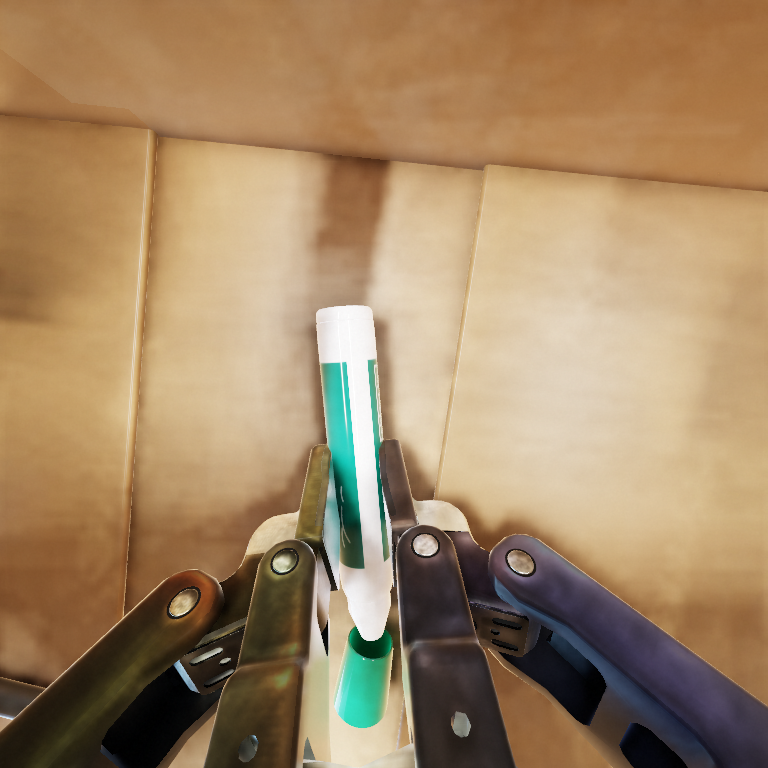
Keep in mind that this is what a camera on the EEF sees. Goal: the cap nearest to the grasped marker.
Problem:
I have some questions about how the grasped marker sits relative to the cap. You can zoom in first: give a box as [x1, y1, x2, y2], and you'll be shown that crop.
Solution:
[270, 480, 480, 690]
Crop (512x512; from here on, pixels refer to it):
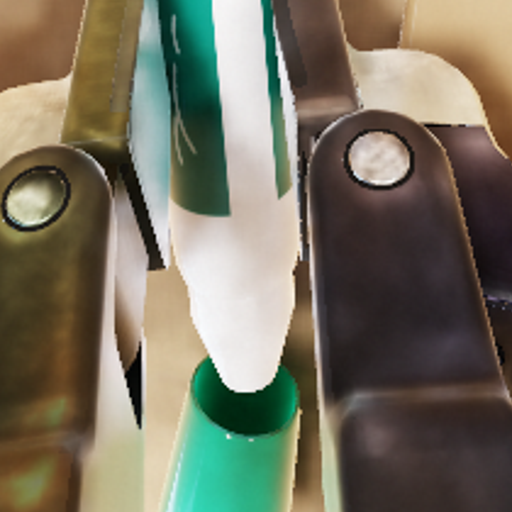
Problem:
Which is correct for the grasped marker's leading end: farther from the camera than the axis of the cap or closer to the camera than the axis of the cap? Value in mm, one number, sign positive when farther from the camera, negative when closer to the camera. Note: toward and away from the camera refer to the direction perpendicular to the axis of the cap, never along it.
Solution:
-1.7
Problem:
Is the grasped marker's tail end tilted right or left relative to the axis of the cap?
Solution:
left
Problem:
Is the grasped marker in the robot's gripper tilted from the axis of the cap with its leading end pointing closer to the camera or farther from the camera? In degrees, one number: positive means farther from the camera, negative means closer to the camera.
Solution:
2
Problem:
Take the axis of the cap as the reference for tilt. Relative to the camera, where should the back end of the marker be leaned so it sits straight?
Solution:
Away from the camera
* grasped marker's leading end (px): [248, 368]
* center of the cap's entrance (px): [245, 390]
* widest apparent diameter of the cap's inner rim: 104 px
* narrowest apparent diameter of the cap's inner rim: 83 px
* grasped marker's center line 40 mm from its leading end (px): [224, 95]
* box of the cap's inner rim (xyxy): [194, 349, 296, 435]
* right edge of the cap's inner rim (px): [296, 402]
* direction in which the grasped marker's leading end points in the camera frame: [0.08, 0.99, 0.10]
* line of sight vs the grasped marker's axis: 49 degrees
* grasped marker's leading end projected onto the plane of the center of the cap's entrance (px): [243, 399]
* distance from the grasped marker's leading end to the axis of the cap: 1.7 mm
